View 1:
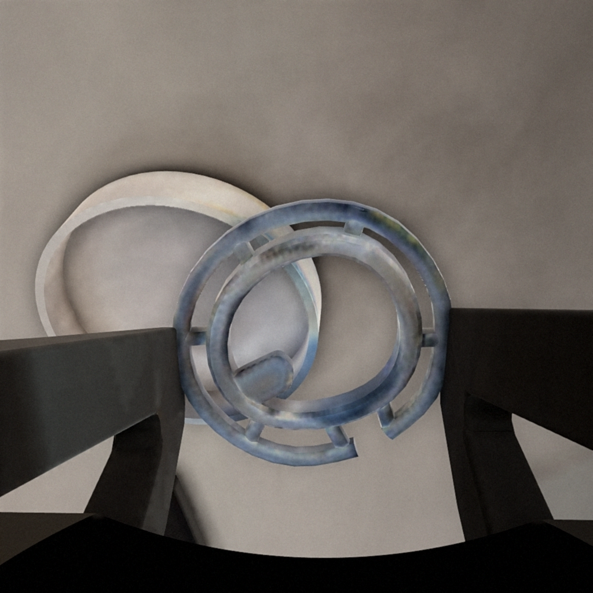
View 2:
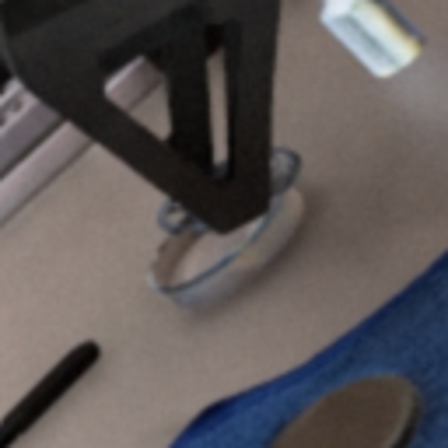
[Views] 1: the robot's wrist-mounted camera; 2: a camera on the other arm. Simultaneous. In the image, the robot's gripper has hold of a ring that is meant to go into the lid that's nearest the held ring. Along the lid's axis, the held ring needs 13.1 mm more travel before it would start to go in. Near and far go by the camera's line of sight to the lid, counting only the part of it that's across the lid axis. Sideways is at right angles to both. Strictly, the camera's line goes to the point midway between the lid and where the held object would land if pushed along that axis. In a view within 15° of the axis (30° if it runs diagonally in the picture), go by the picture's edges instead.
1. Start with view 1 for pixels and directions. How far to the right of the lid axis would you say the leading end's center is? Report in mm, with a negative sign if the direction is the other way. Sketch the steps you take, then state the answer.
Leading end at (316, 338), lid at (175, 323)
Gap along the axis ≈ 13.1 mm
Pushed straight in, it lands at (325, 284)
Its miss has a component of 131.7 px right
Scale that way ≈ 6.28 px/mm
Offset = 131.7 / 6.28 = 21.0 mm
=> 21.0
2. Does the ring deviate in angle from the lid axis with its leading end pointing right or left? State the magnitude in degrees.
Left, 1°
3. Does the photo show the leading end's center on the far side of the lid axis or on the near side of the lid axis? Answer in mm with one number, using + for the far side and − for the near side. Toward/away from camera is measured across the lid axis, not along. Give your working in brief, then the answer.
View 1: leading end at (316, 338), lid at (175, 323)
View 2: leading end at (230, 196), lid at (213, 230)
Let g be the gap along the axis, d the offset away from view 1's camera, and s the offset to the right in view 1
s ≈ 21.0 mm
In view 1 it looks -5.4 mm out along the axis: 0.67 g + 0.74 d - 0.1 s = -5.4
In view 2 it looks -9.5 mm across the axis (down is positive): 0.96 d + 0.29 s = -9.5
Solving: g = 13.0 mm, d = -16.2 mm
=> -16.2
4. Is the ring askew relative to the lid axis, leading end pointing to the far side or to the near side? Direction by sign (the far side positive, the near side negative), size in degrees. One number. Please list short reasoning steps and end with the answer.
If it were straight, the ring would be seen about 40° from end-on
It's seen about 26° from end-on
Its tail end leans 40 - 26 = 14° to the near side, so its leading end points to the far side
=> 14
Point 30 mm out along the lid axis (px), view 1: (115, 465)
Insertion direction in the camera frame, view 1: [0.12, -0.59, 0.80]
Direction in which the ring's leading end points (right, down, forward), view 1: [0.03, -0.38, 0.92]
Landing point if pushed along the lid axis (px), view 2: (263, 228)
